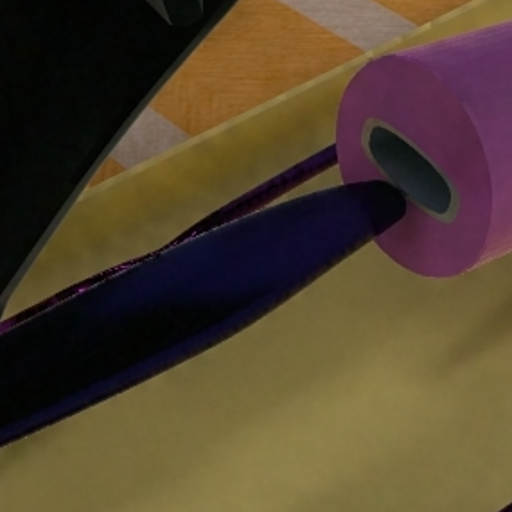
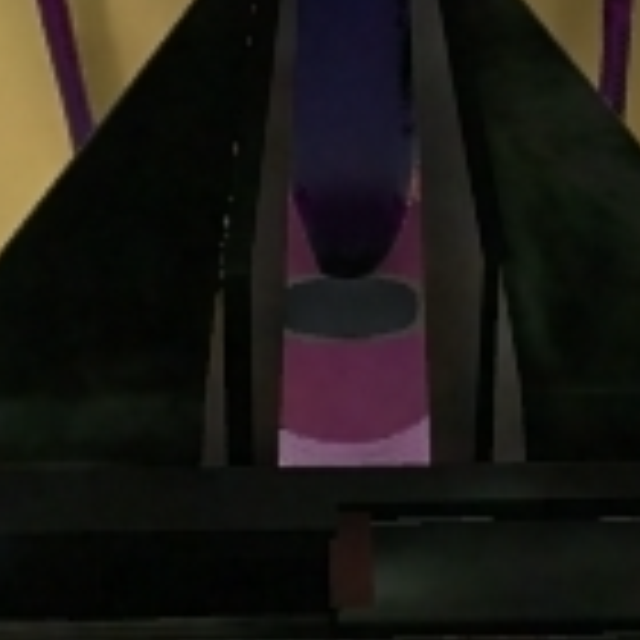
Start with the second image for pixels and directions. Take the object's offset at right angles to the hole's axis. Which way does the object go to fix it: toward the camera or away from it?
Toward the camera, 4.8 mm.
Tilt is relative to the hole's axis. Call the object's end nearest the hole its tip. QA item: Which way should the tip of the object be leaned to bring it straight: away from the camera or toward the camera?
The tip should be leaned 9° away from the camera.
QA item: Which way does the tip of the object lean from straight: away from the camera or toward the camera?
The tip leans 9° toward the camera.
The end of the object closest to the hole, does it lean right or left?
It leans left.
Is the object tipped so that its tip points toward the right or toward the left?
Its tip points toward the left.
